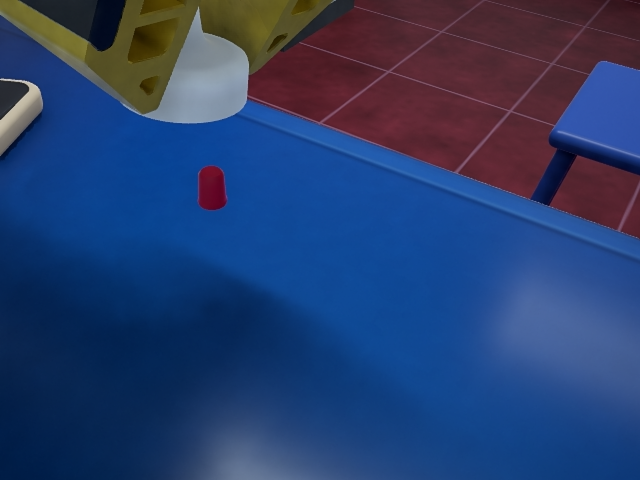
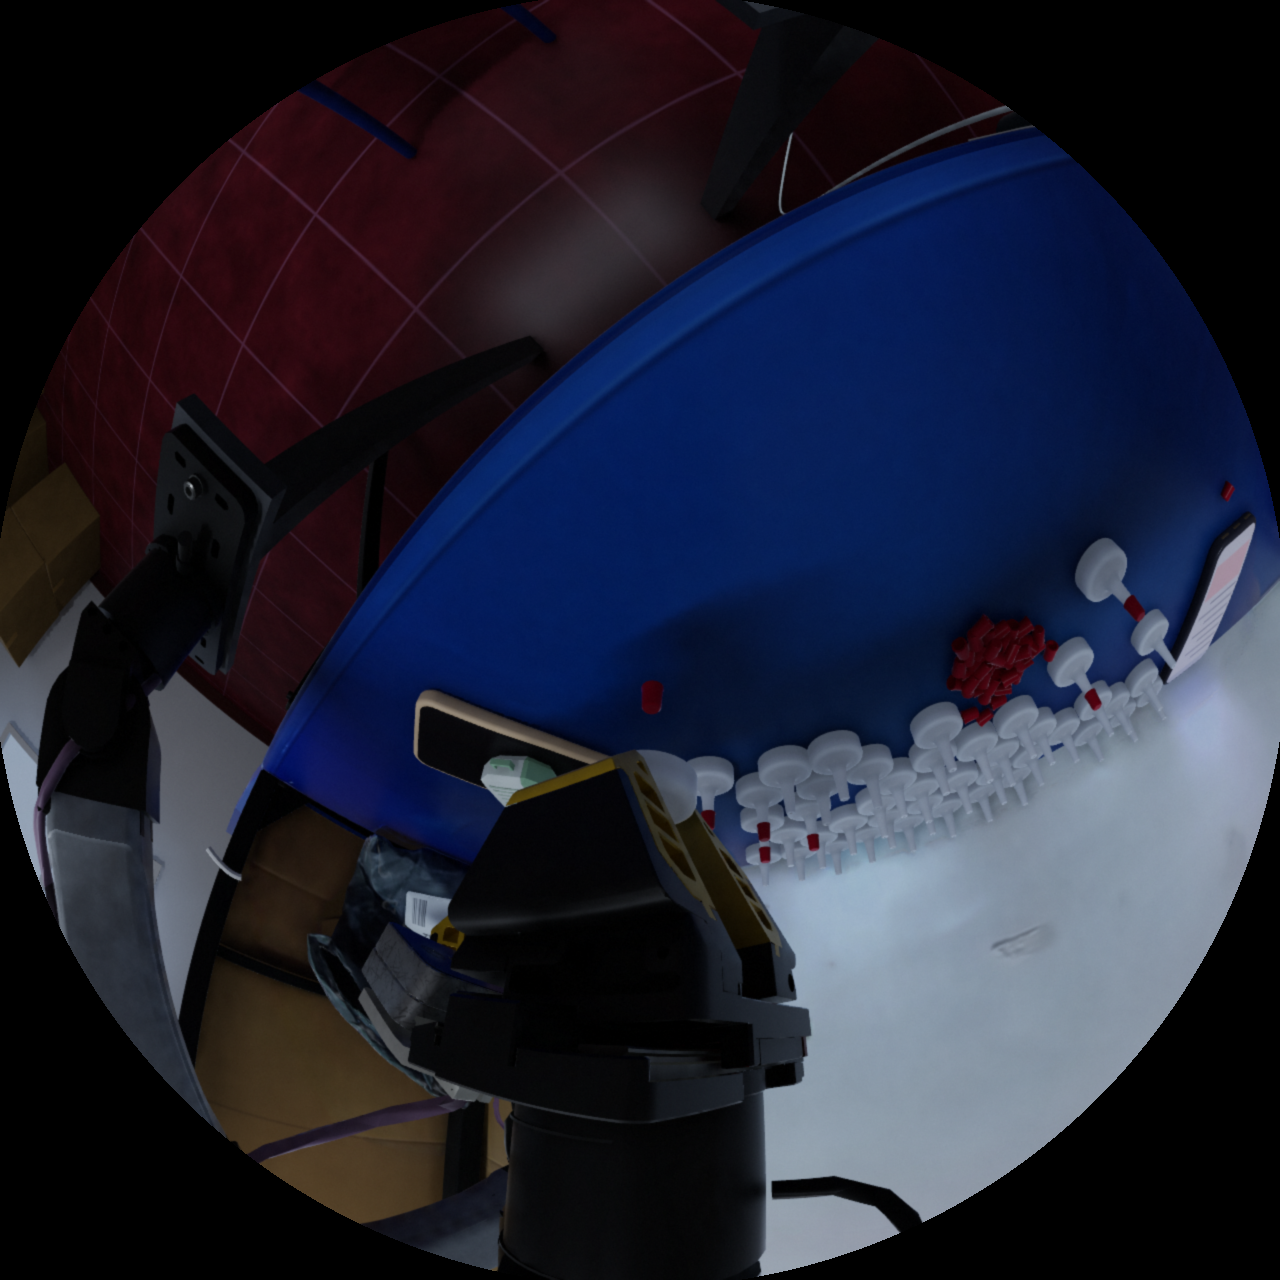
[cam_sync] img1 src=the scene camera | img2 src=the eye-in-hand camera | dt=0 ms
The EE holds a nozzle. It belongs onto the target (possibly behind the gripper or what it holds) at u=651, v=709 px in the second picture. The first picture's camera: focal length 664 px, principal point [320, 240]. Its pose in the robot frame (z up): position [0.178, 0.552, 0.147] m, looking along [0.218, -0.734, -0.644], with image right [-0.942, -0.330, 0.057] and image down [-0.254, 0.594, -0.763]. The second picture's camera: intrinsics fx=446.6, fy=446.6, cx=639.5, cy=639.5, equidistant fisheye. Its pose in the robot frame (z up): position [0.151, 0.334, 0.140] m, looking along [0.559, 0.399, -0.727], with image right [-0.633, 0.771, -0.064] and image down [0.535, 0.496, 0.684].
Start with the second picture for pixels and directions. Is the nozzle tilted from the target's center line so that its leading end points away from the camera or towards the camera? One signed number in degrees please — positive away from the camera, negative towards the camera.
5

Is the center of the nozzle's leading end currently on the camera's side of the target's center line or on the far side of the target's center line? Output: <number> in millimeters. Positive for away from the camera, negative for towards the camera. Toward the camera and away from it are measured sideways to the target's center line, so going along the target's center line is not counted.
6.2

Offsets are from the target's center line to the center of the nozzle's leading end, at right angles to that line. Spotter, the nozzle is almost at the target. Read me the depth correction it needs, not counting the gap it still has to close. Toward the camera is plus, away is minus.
+6.2 mm

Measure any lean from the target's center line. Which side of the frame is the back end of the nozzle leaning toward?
Left

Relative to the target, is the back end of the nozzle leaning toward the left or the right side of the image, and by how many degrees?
Toward the left side, 3 degrees

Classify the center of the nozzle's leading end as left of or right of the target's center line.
right

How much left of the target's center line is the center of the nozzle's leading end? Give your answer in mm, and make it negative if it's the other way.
-1.1
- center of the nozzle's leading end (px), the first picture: [182, 94]
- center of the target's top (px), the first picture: [210, 171]
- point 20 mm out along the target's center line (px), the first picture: [207, 107]
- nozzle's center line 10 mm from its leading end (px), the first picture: [183, 56]
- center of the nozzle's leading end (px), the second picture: [650, 778]
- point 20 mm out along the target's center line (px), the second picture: [648, 756]
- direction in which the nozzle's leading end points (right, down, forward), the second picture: [0.11, -0.61, 0.78]
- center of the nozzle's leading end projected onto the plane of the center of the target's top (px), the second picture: [653, 719]
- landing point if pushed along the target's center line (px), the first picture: [189, 176]
